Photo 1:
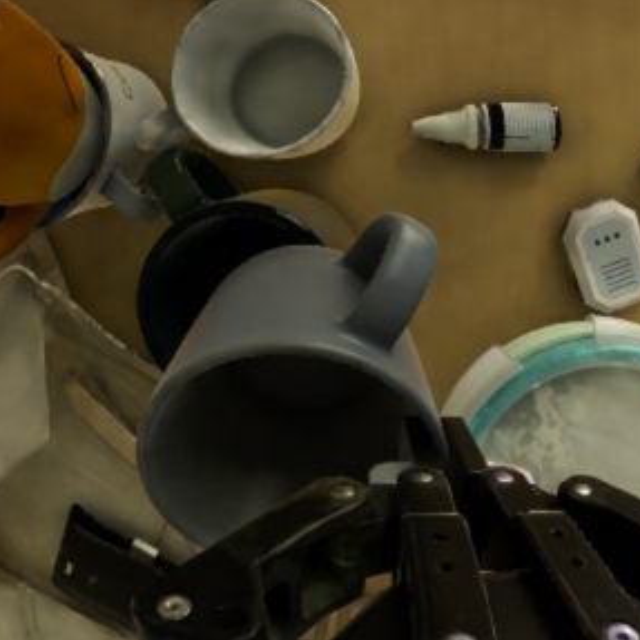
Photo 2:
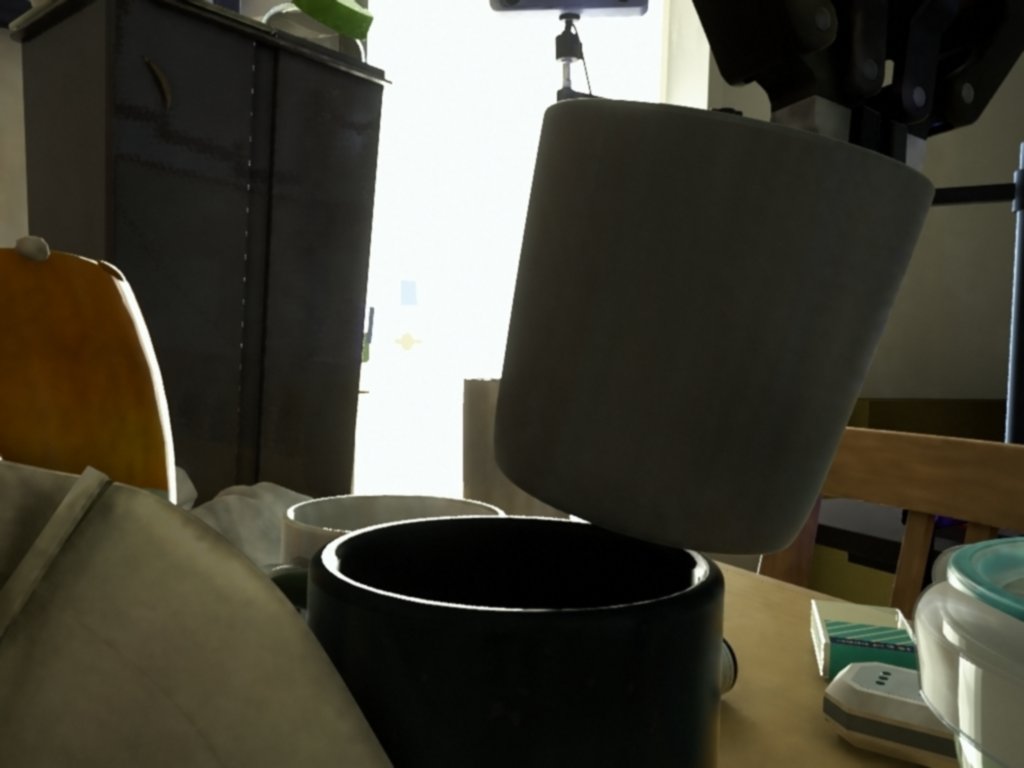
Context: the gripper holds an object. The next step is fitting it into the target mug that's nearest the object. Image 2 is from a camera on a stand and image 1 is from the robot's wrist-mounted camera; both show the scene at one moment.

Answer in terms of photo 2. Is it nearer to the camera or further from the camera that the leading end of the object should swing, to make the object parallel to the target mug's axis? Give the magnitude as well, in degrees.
nearer, 7°
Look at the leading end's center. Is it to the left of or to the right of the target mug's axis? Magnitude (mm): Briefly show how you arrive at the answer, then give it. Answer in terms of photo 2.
Leading end at (640,492), target mug at (516,553)
Gap along the axis ≈ 13.6 mm
Pushed straight in, it lands at (637,546)
Its miss has a component of 121.0 px to the right
Scale that way ≈ 4.14 px/mm
Offset = 121.0 / 4.14 = 29.2 mm
So: right, 29.2 mm
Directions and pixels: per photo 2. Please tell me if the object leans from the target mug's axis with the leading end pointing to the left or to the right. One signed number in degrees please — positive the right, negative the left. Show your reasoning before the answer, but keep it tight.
Leading end at (640,492)
50 mm back along its center line: (693,296)
If it were straight, that would be at (647,291)
The difference has a component of 42.7 px to the right
At about 4.17 px/mm, that's 42.7 / 4.17 = 10.2 mm
Its rear end leans asin(10.2 / 50) = 12° that way, so its leading end points to the left
So: -12
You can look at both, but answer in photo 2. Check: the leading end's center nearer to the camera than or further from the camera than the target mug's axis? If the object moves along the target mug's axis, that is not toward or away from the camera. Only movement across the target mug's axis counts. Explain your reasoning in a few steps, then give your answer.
Photo 2: leading end at (640,492), target mug at (516,553)
Photo 1: leading end at (304,332), target mug at (234,312)
Let g be the gap along the axis, d the offset away from photo 2's camera, and s the offset to the right in photo 2
s ≈ 29.2 mm
In photo 2 it looks 16.0 mm out along the axis: 0.97 g + 0.23 d - 0.02 s = 16.0
In photo 1 it looks -14.5 mm out along the axis: 0.37 g - 0.9 d - 0.23 s = -14.5
Solving: g = 13.7 mm, d = 14.3 mm
So: further
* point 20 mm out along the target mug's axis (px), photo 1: (221,325)
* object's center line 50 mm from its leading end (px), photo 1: (297,408)
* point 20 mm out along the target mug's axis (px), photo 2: (519,468)
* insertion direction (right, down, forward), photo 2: [-0.03, 1.00, 0.03]
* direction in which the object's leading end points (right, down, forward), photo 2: [-0.23, 0.96, 0.17]
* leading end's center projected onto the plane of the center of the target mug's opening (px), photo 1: (309,322)
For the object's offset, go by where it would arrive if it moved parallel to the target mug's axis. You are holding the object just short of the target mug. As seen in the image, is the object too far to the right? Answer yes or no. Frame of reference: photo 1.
Yes
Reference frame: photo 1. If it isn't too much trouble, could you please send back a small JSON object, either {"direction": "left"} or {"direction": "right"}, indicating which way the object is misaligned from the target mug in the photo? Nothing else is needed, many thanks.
{"direction": "right"}
